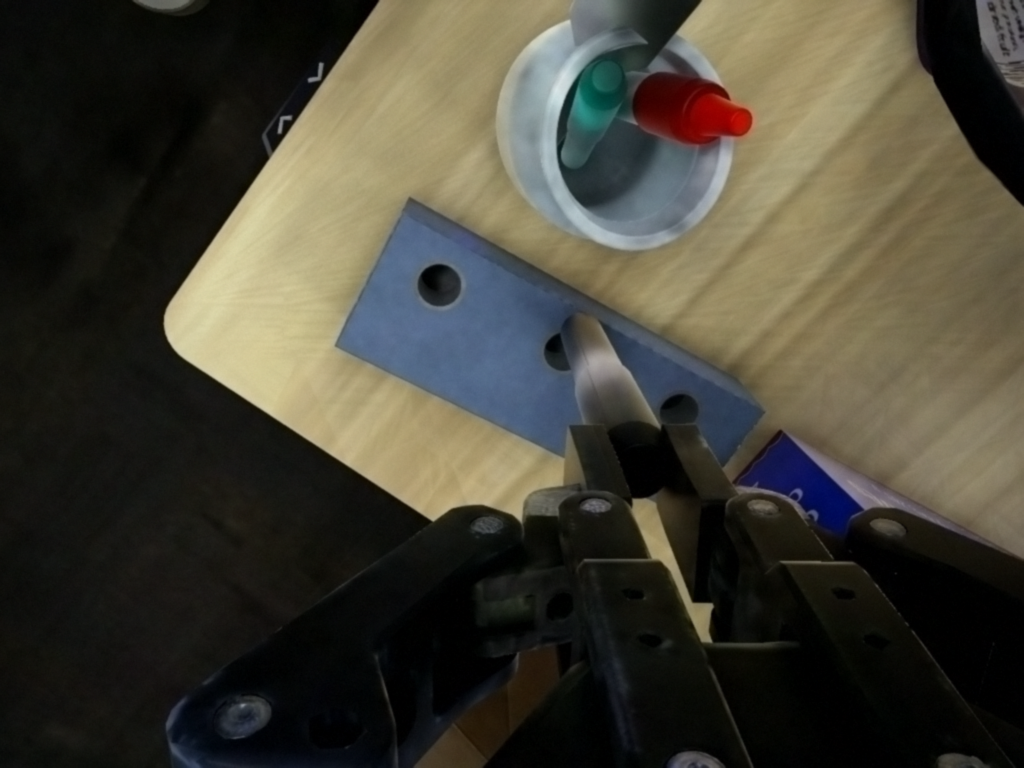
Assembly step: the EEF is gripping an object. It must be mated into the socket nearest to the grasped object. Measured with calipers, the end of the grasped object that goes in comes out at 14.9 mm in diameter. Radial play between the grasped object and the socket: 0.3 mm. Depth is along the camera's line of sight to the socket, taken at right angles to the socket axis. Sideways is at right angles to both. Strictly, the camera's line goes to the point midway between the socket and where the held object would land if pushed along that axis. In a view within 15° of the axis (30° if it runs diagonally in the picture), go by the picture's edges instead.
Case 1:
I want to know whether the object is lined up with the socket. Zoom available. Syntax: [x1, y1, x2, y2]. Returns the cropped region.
[500, 240, 670, 410]
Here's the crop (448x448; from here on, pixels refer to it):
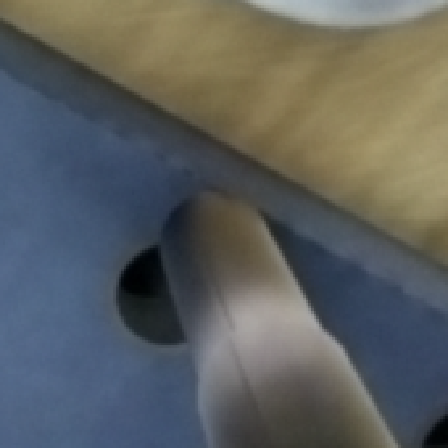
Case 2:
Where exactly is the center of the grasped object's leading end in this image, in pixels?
[213, 242]
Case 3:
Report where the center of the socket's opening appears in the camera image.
[170, 294]
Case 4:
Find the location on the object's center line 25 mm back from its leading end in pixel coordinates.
[234, 292]
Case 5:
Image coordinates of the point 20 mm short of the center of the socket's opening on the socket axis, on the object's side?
[189, 347]
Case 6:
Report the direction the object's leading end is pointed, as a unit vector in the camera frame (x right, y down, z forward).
[-0.02, -0.31, 0.95]
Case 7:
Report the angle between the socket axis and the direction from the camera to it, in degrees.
22
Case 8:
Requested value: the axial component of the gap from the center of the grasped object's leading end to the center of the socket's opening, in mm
6.0
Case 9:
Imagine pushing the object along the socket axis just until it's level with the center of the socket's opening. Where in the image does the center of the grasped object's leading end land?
[206, 228]
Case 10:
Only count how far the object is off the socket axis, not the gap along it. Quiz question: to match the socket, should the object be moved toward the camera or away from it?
Away from it
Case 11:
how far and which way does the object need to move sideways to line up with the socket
8.1 mm left
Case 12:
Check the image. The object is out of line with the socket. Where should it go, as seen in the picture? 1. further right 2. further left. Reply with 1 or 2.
2
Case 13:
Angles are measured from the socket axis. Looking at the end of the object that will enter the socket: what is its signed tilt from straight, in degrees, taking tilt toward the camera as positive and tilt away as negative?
-5°
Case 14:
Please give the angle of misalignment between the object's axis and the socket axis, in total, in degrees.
5
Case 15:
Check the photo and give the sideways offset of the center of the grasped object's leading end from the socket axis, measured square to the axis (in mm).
10.8
